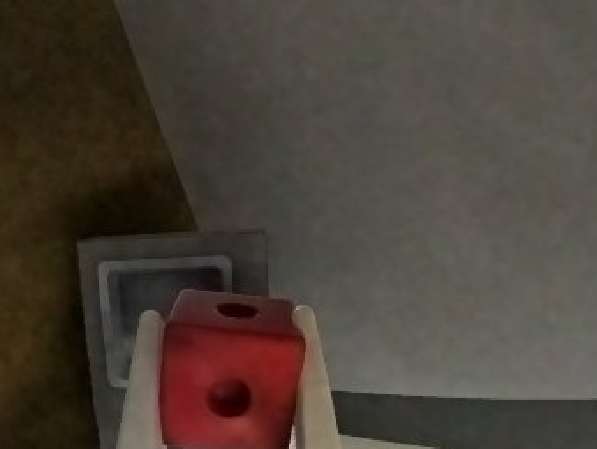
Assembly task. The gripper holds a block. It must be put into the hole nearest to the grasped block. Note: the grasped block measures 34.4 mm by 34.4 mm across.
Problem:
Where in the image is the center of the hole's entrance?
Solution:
(167, 325)
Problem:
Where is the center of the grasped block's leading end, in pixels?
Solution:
(232, 346)
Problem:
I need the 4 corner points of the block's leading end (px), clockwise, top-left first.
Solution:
(181, 286), (295, 299), (279, 400), (173, 388)
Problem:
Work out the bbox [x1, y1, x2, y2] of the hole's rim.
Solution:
[106, 265, 227, 379]
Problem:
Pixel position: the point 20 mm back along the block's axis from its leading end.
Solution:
(230, 373)
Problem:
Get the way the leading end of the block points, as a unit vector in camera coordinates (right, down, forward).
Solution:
[0.04, -0.17, 0.98]
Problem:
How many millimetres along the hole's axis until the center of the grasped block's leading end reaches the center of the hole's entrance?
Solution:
14.6 mm
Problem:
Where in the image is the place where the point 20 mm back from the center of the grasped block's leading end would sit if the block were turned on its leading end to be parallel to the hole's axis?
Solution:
(230, 367)
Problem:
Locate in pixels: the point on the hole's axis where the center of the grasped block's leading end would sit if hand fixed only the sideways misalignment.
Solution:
(160, 336)
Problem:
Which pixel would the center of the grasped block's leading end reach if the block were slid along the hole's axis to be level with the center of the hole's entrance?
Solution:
(233, 333)
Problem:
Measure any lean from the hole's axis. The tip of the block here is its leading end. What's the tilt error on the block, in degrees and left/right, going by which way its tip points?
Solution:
2° left
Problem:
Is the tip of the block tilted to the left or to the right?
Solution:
The tip is tilted to the left.
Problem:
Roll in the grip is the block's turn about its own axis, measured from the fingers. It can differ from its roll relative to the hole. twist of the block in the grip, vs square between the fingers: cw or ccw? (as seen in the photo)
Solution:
cw
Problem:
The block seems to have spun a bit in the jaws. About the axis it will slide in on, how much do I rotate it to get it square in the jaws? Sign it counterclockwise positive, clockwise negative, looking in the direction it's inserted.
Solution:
9°
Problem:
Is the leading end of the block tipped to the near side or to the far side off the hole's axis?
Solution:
Near side
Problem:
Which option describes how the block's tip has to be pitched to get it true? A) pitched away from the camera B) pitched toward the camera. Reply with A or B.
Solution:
A
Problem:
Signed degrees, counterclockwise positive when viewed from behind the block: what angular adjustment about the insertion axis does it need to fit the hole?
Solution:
+9
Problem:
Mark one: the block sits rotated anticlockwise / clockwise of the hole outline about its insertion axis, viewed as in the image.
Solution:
clockwise
